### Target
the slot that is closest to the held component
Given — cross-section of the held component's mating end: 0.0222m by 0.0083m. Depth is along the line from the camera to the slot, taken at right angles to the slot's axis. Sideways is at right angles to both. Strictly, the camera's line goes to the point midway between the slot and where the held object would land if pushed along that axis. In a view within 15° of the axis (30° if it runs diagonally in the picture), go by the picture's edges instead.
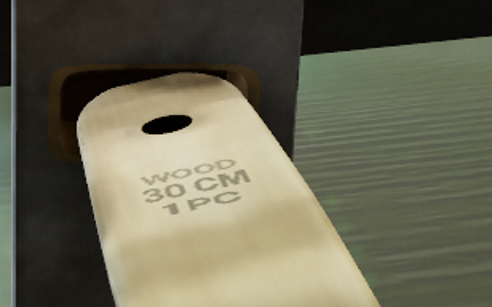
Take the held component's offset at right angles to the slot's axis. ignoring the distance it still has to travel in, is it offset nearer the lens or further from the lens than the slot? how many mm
nearer the lens, 3.1 mm

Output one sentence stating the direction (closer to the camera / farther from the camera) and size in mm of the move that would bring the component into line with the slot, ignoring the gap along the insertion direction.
Move it 3.1 mm farther from the camera.

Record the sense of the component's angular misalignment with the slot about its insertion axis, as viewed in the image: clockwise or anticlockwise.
anticlockwise
